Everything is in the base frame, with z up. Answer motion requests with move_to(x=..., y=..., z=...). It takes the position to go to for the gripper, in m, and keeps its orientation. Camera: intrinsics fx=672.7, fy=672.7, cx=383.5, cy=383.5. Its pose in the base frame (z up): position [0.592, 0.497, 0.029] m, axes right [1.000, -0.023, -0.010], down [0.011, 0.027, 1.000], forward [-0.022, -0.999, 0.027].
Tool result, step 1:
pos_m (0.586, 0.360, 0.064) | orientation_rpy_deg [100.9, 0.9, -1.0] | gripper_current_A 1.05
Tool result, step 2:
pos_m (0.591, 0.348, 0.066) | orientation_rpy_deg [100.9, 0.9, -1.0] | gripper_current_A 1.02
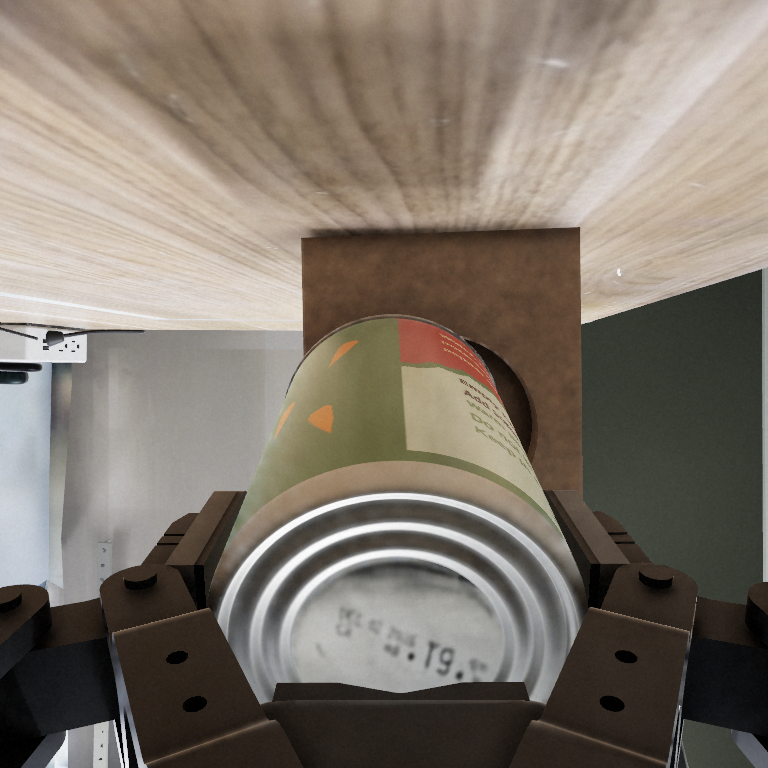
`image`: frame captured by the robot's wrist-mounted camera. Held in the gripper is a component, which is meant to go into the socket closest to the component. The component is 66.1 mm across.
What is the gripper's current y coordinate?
0.348
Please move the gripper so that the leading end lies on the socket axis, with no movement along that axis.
move_to(x=0.605, y=0.349, z=0.072)
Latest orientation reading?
[100.9, 0.9, -1.0]
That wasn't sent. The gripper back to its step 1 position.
move_to(x=0.586, y=0.360, z=0.064)
